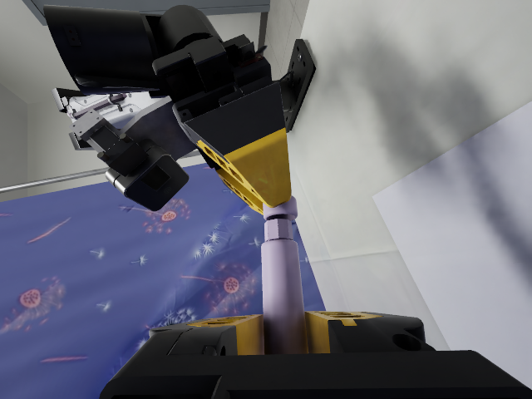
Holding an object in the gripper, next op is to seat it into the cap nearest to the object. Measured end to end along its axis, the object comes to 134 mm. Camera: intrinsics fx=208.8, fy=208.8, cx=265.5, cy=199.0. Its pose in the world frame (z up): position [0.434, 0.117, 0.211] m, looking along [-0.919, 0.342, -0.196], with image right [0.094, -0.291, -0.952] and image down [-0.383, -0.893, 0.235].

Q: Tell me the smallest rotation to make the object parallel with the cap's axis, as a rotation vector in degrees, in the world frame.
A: [1, 0, -1]
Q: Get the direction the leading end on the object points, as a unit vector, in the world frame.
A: [-0.02, 0.97, -0.26]
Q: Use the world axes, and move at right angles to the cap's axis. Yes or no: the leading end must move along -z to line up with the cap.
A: Yes
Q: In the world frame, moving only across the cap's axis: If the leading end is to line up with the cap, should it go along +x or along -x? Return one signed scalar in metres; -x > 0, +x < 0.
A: 0.000
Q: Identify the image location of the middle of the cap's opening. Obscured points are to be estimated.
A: (280, 218)
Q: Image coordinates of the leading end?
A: (277, 222)
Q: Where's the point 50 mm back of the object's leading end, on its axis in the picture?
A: (283, 314)
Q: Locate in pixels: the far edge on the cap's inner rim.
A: (281, 222)
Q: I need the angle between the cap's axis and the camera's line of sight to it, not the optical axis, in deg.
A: 73°
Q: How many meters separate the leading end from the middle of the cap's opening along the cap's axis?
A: 0.003 m
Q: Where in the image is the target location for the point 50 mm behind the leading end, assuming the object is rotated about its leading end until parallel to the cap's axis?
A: (284, 314)
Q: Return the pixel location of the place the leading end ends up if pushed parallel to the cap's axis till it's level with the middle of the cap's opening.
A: (277, 218)
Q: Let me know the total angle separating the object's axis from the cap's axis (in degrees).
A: 1°
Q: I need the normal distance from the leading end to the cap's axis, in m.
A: 0.002 m
